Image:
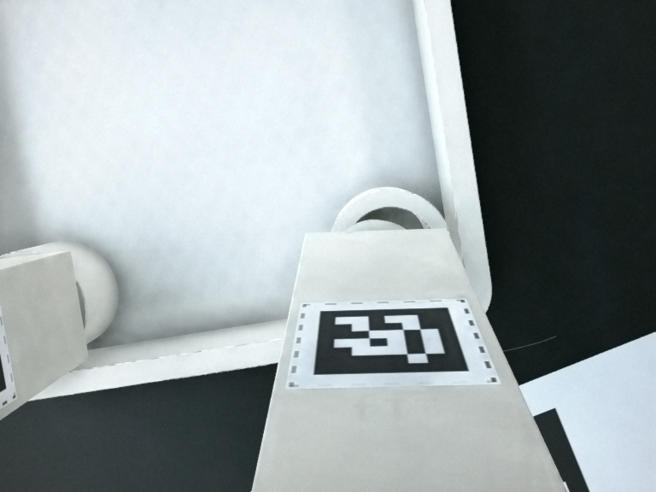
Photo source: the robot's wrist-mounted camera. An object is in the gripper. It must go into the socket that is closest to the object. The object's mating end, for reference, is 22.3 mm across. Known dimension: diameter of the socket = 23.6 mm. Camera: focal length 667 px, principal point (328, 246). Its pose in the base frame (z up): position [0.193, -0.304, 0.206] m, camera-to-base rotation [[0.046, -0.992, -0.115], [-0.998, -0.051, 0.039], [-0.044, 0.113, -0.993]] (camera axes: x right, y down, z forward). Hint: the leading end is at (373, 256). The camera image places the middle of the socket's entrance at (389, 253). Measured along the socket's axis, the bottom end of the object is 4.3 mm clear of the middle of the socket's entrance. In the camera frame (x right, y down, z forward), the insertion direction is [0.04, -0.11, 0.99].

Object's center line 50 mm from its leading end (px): (382, 346)
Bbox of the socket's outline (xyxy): [344, 207, 436, 299]
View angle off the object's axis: 20 deg
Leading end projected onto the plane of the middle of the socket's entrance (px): (372, 253)

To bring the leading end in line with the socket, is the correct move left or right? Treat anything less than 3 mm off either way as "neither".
Right

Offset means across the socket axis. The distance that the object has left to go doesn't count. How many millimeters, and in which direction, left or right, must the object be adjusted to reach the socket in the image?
4.4 mm, right

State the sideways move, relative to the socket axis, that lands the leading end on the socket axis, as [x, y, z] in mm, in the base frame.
[0.3, -4.4, 0.0]

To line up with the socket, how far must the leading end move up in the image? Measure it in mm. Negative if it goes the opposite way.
0.1

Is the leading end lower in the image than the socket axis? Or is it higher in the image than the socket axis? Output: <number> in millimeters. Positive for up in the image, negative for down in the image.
-0.1

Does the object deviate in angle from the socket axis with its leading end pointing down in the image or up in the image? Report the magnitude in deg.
Up, 12 deg

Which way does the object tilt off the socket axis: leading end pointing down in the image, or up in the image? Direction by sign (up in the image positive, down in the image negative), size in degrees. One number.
12

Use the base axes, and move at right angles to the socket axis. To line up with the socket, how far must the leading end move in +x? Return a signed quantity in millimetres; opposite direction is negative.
0.3

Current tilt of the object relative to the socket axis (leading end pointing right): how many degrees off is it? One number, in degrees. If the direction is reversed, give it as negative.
-1
